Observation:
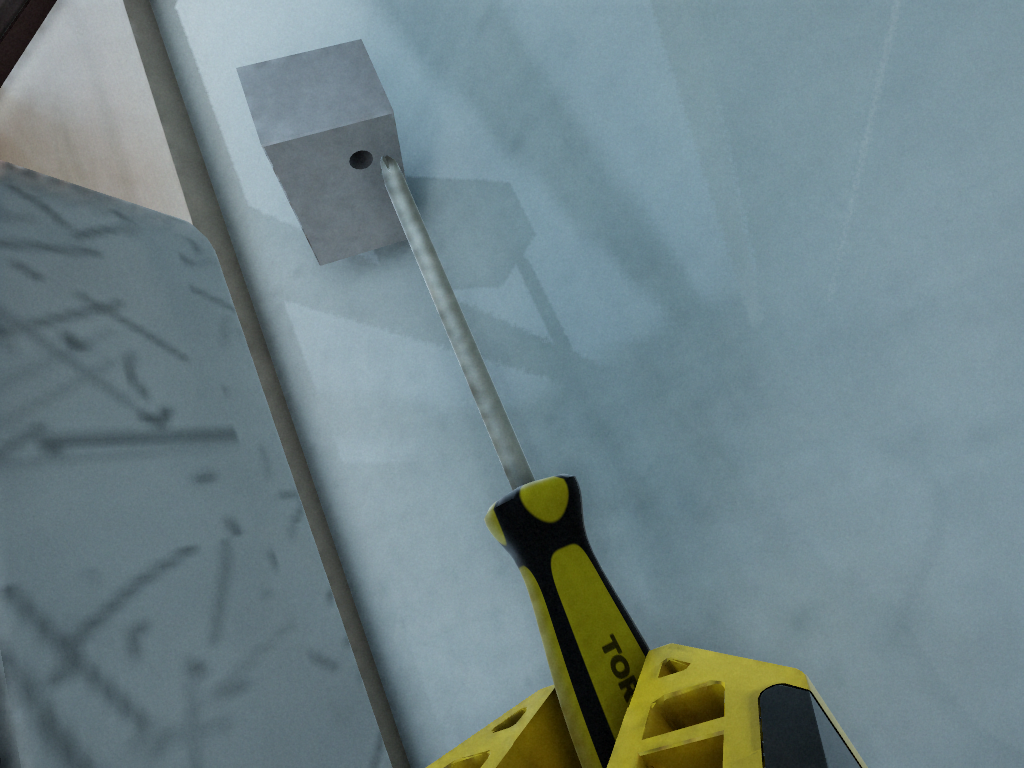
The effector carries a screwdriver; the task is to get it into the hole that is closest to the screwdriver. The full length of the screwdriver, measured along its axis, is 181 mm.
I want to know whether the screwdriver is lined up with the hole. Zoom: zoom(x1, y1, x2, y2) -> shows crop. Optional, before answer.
zoom(280, 100, 440, 260)
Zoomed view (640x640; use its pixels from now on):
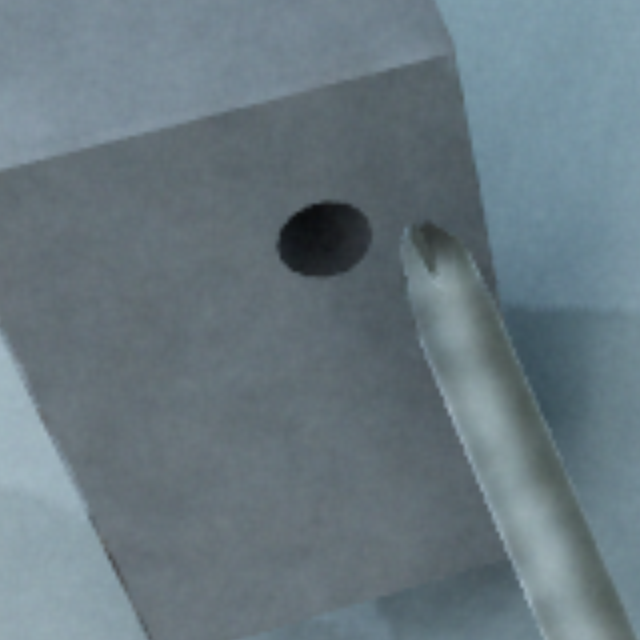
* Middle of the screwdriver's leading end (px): [417, 229]
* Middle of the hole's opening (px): [325, 240]
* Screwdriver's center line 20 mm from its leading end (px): [520, 472]
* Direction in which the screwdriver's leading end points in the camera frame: [-0.39, -0.87, 0.31]
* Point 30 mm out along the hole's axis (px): [468, 597]
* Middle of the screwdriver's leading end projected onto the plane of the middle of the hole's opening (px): [391, 168]

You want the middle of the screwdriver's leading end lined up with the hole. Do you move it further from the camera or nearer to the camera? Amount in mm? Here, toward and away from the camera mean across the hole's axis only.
3.7 mm further

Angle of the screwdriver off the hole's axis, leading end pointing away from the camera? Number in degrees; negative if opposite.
-0.7
